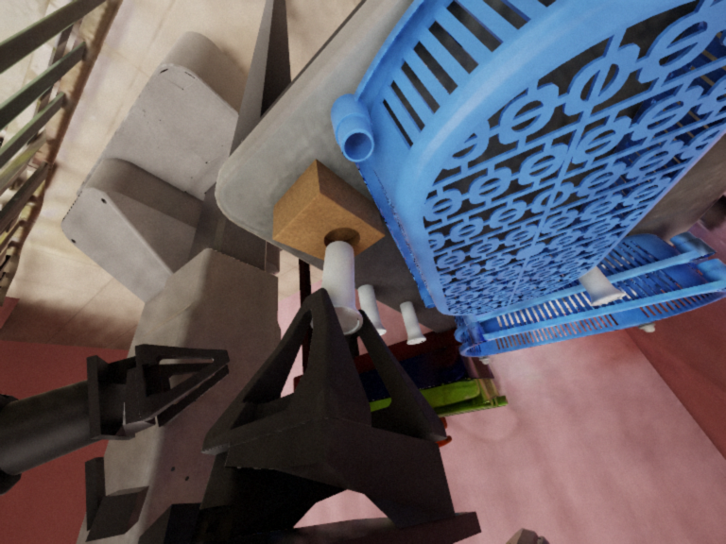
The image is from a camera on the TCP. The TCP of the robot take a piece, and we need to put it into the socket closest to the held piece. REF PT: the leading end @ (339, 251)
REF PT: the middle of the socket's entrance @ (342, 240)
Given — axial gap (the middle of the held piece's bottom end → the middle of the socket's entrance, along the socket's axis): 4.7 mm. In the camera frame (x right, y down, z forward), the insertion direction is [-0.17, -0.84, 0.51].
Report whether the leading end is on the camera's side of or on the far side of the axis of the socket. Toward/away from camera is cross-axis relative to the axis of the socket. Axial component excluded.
far side
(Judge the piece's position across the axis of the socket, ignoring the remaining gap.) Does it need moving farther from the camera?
No.
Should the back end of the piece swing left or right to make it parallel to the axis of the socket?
right
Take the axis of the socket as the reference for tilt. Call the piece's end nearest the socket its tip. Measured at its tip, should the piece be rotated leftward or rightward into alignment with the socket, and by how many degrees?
Leftward, 7°
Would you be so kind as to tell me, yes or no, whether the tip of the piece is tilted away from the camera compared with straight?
Yes
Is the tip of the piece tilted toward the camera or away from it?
away
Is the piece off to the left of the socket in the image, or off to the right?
It's off to the left.
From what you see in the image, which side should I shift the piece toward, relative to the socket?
The right
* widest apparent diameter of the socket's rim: 37 px
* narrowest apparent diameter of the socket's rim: 23 px
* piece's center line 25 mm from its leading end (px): (338, 274)
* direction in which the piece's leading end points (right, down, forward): [-0.04, -0.70, 0.72]
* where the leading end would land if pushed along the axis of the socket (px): (339, 247)
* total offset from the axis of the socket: 9 mm
